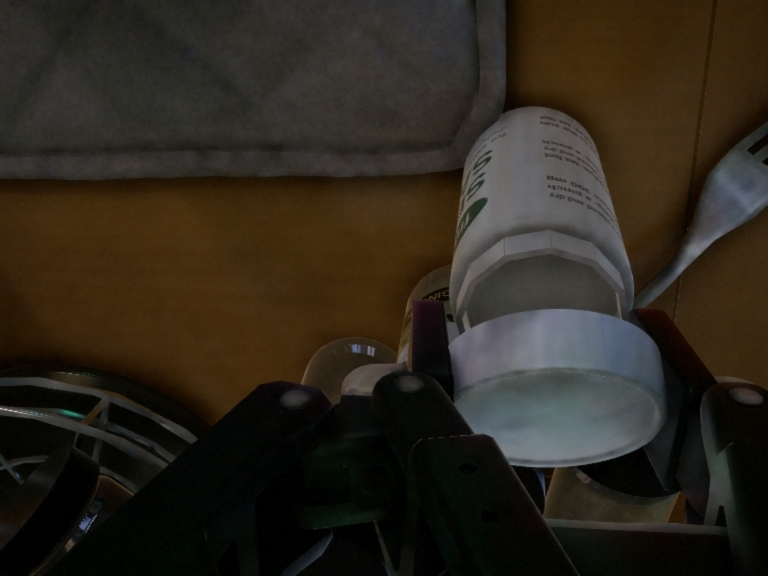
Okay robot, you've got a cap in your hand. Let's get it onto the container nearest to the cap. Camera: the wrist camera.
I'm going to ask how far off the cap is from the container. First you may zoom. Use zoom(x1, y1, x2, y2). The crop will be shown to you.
zoom(350, 180, 700, 530)
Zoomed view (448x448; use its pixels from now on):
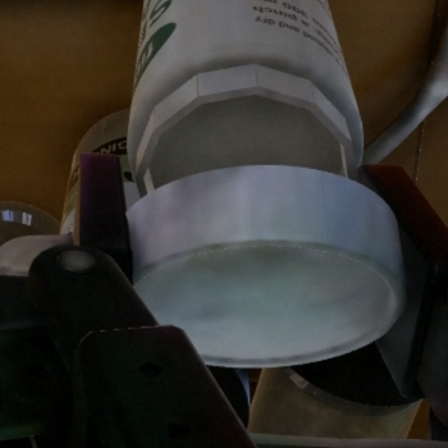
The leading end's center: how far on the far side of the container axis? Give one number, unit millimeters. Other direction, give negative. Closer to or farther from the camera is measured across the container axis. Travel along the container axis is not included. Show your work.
Leading end at (252,240), container at (246,184)
Gap along the axis ≈ 15.5 mm
Pushed straight on, it lands at (247,185)
Its miss has a component of 1.0 px farther from the camera
Scale that way ≈ 5.15 px/mm
Offset = 1.0 / 5.15 = 0.2 mm
Answer: +0.2
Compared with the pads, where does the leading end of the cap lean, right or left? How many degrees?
0 deg
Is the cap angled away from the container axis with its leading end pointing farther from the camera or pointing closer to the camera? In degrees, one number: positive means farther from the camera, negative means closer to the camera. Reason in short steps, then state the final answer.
If it were straight, the cap would be seen about 36° from end-on
It's seen about 60° from end-on
Its tail end leans 60 - 36 = 24° farther from the camera, so its leading end points closer to the camera
Answer: -24
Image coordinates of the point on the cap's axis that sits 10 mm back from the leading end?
(257,300)
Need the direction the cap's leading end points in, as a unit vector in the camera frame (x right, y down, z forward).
[0.05, -0.81, 0.58]
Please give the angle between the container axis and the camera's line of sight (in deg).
32 deg
